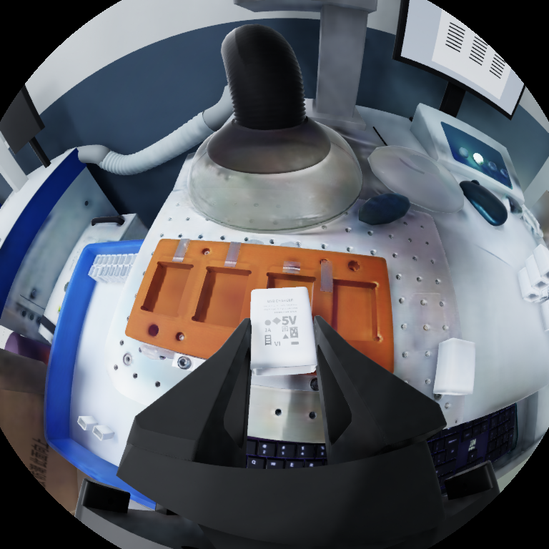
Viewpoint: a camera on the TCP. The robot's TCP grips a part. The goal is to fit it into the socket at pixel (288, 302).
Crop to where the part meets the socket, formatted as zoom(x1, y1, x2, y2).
zoom(140, 180, 430, 470)
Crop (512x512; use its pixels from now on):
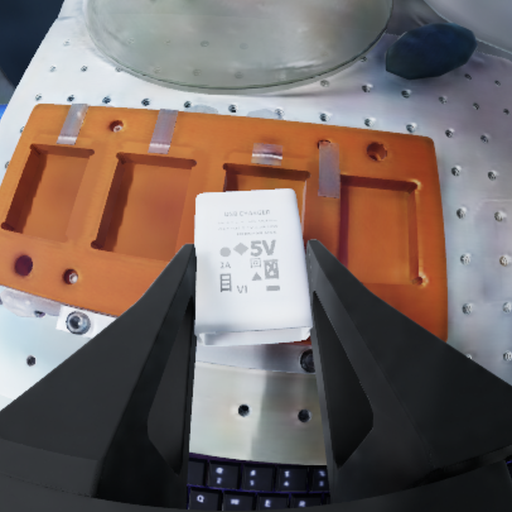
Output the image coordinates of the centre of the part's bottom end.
(249, 279)
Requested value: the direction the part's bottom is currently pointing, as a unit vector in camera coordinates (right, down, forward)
[0.02, 0.59, 0.81]
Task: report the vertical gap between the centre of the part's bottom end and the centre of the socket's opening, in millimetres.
15
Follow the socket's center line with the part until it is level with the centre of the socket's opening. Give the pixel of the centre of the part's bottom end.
(249, 287)
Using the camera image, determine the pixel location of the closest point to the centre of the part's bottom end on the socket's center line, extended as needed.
(262, 202)
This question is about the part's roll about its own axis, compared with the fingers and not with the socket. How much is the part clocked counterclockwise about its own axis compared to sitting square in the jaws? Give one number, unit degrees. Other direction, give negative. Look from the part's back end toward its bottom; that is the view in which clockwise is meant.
2
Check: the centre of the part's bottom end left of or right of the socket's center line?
left
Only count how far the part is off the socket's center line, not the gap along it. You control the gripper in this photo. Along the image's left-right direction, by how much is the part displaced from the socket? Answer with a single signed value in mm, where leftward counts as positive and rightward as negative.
+3 mm
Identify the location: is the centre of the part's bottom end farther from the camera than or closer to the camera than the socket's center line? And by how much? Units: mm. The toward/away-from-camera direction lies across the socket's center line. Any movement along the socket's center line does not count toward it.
29 mm closer
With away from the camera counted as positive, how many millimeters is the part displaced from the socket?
-29 mm
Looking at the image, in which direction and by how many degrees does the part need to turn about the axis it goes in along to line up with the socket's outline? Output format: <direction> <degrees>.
clockwise 10
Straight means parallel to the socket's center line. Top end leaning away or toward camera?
away
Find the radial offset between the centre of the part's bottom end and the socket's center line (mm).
29
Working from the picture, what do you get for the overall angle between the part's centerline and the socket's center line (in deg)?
8
